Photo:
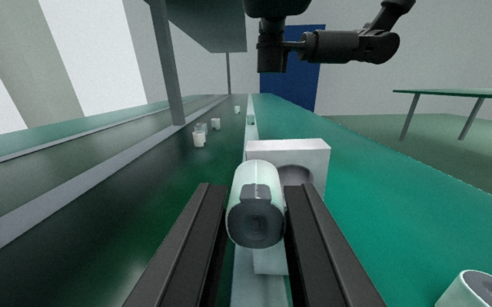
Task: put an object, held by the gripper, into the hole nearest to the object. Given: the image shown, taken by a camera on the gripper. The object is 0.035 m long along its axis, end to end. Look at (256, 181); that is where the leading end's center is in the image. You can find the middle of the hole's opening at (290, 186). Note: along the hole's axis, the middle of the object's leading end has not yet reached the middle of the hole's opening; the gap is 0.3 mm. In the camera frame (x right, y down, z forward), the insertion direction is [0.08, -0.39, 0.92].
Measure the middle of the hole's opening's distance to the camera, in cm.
10.7 cm
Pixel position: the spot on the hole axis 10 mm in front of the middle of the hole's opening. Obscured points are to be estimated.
(293, 196)
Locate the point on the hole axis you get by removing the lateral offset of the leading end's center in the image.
(290, 187)
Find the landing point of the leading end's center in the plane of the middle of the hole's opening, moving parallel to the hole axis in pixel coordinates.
(256, 181)
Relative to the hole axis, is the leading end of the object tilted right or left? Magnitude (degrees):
Left, 1°
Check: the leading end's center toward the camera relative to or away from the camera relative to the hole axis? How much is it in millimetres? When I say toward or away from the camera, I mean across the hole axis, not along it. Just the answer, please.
Toward, 6.3 mm
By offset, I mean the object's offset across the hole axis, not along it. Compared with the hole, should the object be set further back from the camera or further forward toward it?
Further back
